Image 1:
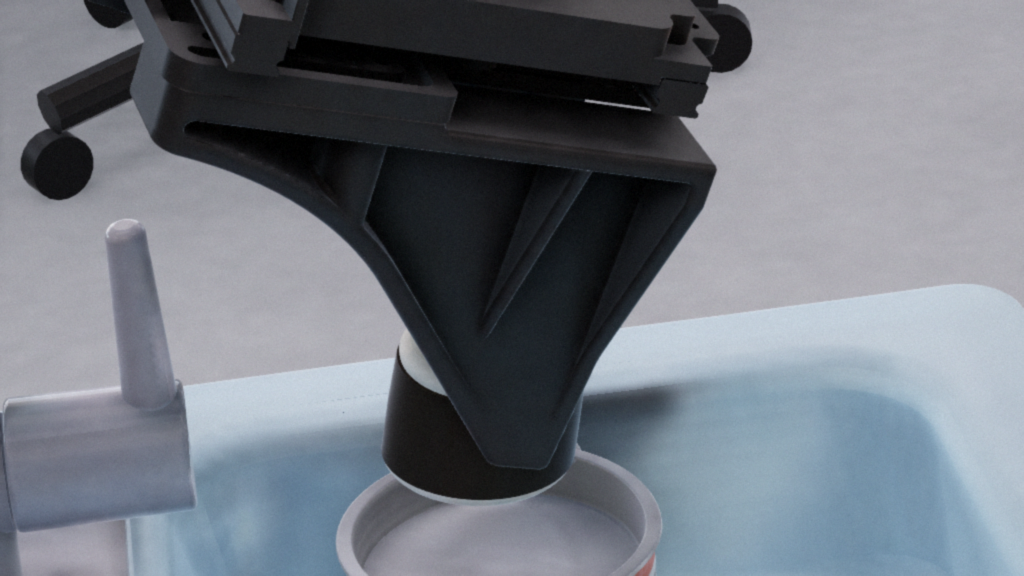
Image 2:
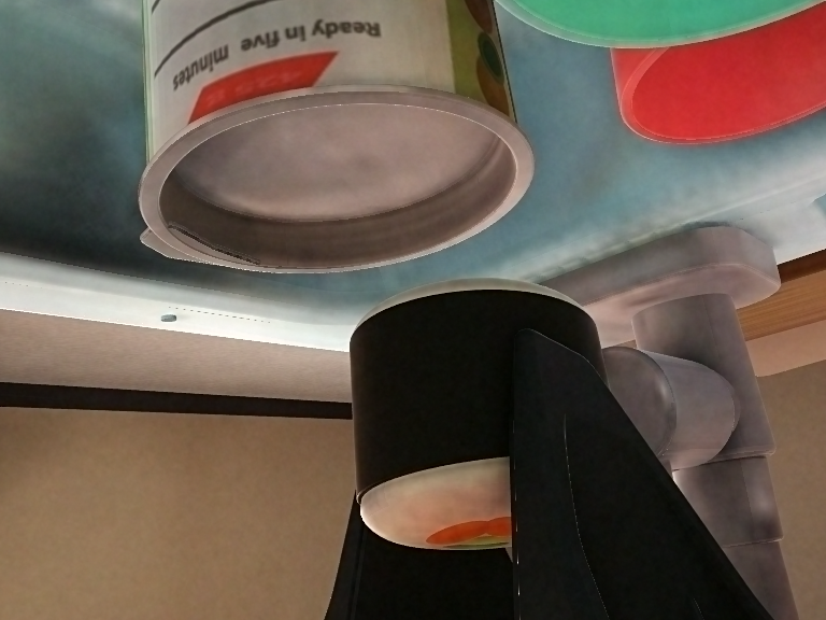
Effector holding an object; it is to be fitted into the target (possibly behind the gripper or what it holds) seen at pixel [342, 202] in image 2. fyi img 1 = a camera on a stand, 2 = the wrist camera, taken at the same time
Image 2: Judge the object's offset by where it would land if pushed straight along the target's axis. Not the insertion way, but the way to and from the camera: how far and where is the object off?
7.9 mm too close to the camera
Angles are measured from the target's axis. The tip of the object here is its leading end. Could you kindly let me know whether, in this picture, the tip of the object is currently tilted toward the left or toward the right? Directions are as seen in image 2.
The tip is tilted toward the right.
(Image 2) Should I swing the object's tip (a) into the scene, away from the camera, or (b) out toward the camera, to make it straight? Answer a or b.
b
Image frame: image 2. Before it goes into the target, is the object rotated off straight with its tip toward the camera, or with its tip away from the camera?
It's rotated with its tip away from the camera.
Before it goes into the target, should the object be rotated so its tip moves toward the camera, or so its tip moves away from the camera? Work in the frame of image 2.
It should be rotated so its tip moves toward the camera.
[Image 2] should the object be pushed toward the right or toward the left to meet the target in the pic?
toward the left
